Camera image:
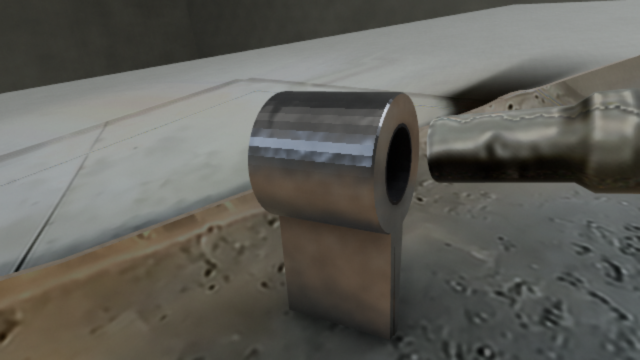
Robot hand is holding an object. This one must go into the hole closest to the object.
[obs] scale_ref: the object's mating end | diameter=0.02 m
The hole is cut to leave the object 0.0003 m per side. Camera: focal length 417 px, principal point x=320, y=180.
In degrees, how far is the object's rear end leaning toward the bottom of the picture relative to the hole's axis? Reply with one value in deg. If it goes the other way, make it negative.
-6.4

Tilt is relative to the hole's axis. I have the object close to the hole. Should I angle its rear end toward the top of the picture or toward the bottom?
Bottom

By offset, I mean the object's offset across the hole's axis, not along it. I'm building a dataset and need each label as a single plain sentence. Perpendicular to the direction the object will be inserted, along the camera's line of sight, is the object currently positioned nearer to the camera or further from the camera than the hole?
It is positioned further from the camera.

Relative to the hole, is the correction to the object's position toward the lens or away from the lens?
Toward the lens

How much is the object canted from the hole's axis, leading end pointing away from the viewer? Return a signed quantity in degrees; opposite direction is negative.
3.2

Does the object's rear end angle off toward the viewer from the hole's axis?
Yes

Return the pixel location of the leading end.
x=436, y=150

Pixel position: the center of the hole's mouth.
x=399, y=164

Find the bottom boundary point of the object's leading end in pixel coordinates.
x=436, y=183

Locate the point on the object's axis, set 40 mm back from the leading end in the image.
x=616, y=142

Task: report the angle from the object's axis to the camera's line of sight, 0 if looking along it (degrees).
74.0°

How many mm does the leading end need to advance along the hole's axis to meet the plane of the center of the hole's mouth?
8.7 mm

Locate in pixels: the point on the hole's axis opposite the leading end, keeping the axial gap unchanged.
x=431, y=167

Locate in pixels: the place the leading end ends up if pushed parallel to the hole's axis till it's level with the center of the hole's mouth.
x=404, y=147
